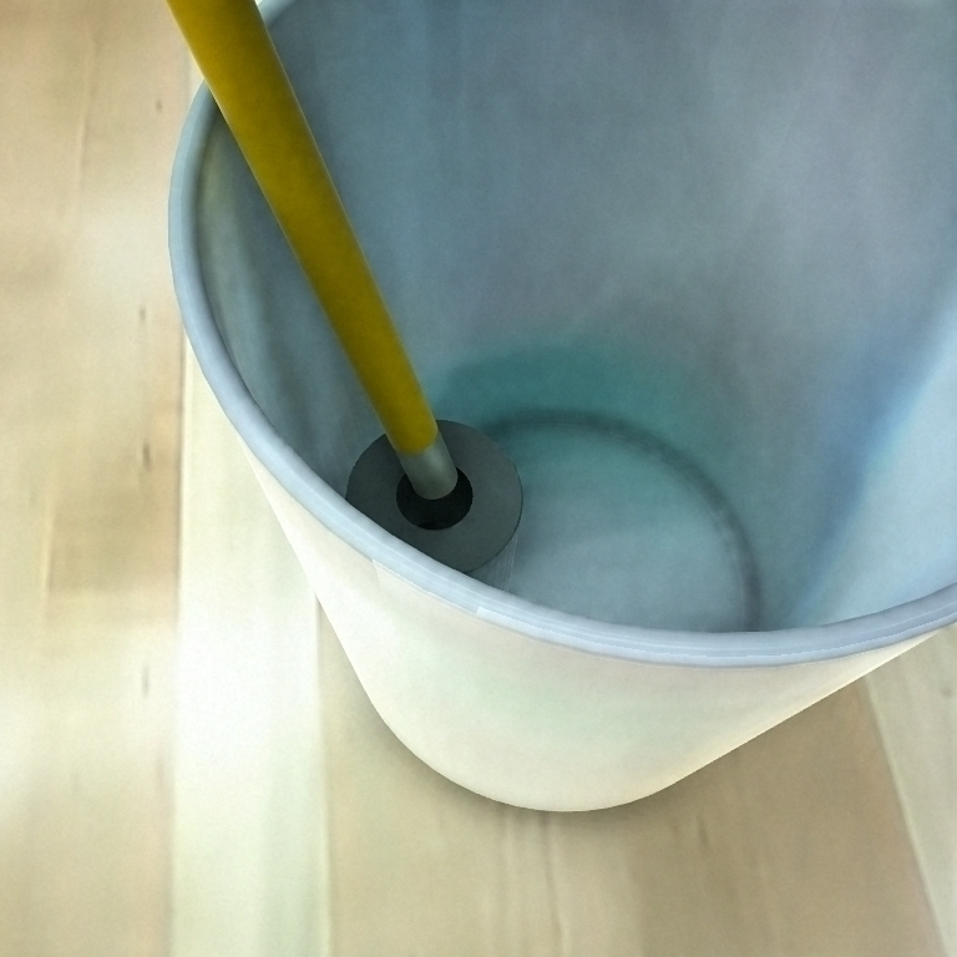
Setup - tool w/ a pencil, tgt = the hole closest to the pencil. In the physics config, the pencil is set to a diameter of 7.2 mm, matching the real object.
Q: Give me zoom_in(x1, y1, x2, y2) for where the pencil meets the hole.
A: zoom_in(300, 350, 530, 580)
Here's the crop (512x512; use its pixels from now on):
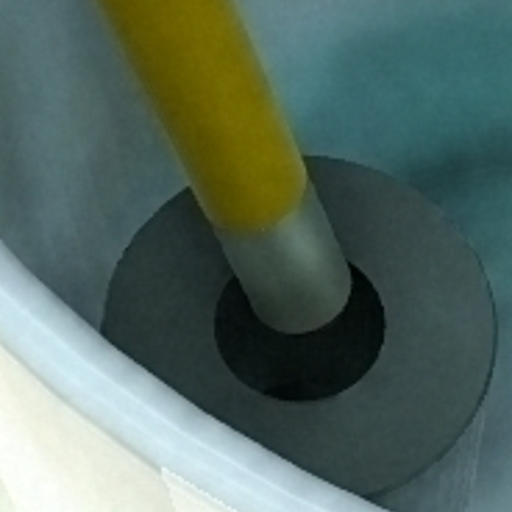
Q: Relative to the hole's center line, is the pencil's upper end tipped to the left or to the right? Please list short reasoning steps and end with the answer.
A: Bottom at (307, 303)
20 mm back along its center line: (231, 140)
If it were straight, that would be at (308, 158)
The difference has a component of 77.5 px to the left
At about 16.11 px/mm, that's 77.5 / 16.11 = 4.8 mm
Its upper end leans asin(4.8 / 20) = 14° that way, so its bottom points to the right
=> left
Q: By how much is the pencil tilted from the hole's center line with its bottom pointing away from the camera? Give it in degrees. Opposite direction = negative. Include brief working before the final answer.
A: Bottom at (307, 303)
20 mm back along its center line: (231, 140)
If it were straight, that would be at (308, 158)
The difference has a component of 22.4 px further from the camera
At about 13.89 px/mm, that's 22.4 / 13.89 = 1.6 mm
Its upper end leans asin(1.6 / 20) = 5° that way, so its bottom points nearer to the camera
=> -5
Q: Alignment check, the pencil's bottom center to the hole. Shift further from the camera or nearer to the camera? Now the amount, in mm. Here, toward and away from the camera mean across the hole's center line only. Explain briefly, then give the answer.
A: Bottom at (307, 303), hole at (299, 323)
Gap along the axis ≈ 3.6 mm
Pushed straight in, it lands at (307, 325)
Its miss has a component of 2.4 px nearer to the camera
Scale that way ≈ 12.65 px/mm
Offset = 2.4 / 12.65 = 0.2 mm
=> 0.2 mm further
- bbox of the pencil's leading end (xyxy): [264, 265, 351, 341]
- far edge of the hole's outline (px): (300, 247)
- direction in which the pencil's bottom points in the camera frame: [0.21, 0.51, 0.83]
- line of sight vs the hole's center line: 26 deg
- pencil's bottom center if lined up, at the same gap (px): (299, 300)
